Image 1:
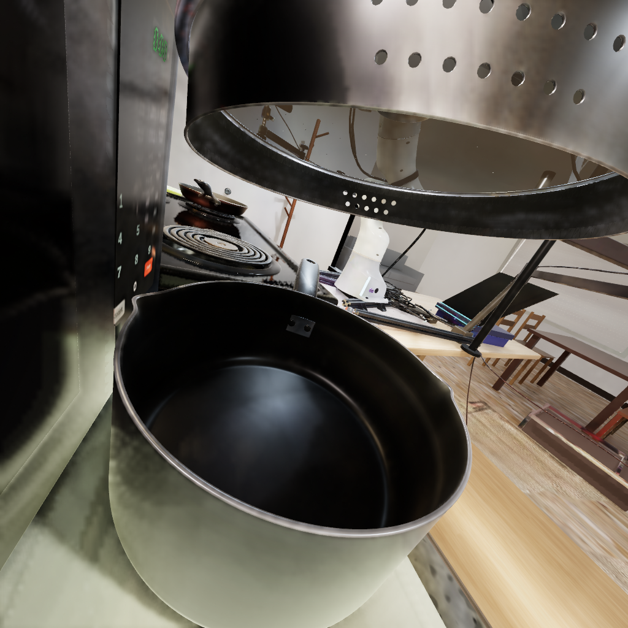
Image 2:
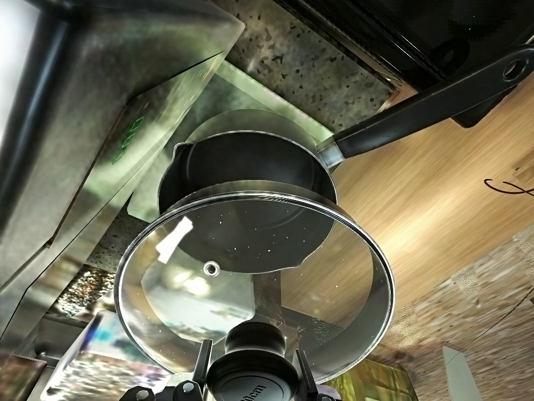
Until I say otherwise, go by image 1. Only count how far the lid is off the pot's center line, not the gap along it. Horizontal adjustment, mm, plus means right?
-5.4 mm
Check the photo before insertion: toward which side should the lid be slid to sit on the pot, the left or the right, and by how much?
The left, 5.4 mm
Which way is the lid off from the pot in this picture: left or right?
right
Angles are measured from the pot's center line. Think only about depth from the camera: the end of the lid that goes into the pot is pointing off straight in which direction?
Toward the camera
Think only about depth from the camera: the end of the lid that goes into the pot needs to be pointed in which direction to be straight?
Away from the camera
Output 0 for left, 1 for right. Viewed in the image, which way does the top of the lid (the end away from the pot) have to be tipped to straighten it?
1
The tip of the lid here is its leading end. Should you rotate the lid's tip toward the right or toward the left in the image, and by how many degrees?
Toward the left, 8.2°
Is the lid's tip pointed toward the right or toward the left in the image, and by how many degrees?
Toward the right, 8.2°
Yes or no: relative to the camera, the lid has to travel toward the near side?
Yes
